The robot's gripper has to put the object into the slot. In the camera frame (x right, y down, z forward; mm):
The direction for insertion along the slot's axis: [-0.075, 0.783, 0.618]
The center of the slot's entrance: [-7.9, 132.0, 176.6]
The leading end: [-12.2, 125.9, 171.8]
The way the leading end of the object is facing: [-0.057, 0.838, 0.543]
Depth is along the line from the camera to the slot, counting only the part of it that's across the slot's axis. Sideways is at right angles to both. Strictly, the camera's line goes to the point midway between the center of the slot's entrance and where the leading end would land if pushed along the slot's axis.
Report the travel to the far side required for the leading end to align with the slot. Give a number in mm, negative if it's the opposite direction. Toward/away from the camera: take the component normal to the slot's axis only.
0.5
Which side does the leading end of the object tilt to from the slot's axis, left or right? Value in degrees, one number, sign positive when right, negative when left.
2
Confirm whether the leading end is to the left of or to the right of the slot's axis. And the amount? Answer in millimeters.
Left, 4.8 mm
